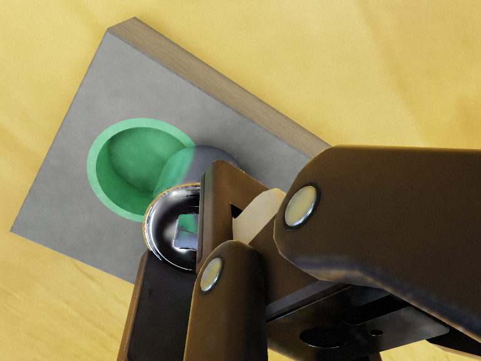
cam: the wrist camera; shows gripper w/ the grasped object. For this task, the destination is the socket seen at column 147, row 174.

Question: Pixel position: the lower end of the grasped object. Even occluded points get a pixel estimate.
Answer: (203,184)
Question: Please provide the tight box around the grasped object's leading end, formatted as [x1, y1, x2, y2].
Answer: [160, 144, 246, 221]
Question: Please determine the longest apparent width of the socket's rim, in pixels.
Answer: 102 px
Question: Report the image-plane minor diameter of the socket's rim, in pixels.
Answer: 88 px
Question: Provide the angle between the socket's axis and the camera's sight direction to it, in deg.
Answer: 28°
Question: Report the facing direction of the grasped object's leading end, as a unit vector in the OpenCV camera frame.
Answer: [-0.02, -0.44, 0.90]
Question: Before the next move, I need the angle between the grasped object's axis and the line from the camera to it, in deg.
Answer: 27°
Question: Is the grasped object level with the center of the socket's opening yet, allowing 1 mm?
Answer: Yes
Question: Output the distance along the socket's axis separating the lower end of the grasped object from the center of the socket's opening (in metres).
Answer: 0.0009 m
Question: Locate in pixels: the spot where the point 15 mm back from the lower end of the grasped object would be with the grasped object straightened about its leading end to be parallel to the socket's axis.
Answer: (202,209)
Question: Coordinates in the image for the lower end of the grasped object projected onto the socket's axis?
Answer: (146,175)
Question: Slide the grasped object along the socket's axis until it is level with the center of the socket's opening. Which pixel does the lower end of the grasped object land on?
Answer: (203,183)
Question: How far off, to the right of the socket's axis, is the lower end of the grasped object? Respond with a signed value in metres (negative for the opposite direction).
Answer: 0.0178
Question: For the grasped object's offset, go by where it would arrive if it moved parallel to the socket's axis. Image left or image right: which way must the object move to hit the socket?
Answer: Image left
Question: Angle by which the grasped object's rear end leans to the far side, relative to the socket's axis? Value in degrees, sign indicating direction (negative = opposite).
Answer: -1
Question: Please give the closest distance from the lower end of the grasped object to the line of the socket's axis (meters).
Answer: 0.0178 m
